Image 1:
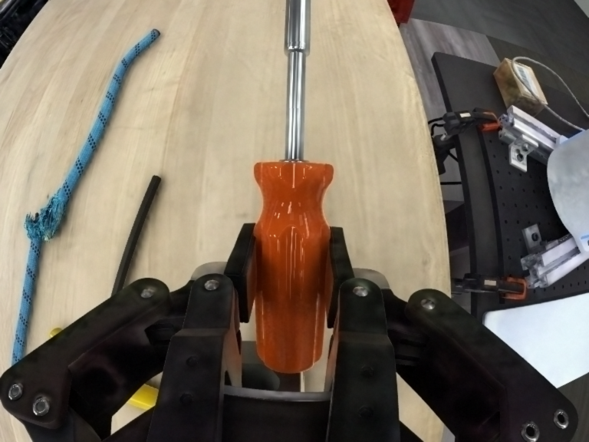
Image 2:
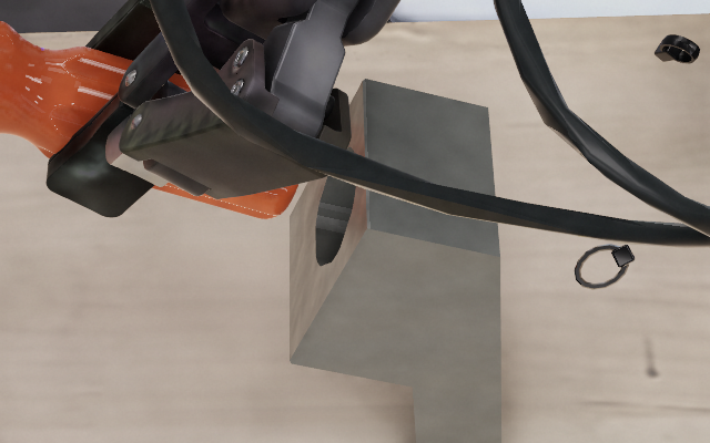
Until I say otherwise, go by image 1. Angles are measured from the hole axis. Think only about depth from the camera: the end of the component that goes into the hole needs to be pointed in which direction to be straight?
Toward the camera
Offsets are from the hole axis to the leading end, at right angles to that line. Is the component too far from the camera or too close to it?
Too far from the camera, by 8 mm.
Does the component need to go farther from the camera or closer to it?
Closer to the camera, by 8 mm.
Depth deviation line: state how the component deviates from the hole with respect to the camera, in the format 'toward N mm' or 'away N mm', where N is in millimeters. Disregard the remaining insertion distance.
away 8 mm
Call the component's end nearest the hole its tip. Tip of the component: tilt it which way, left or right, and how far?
4° to the right
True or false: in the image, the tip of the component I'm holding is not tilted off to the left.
False
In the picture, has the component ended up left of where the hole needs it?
No
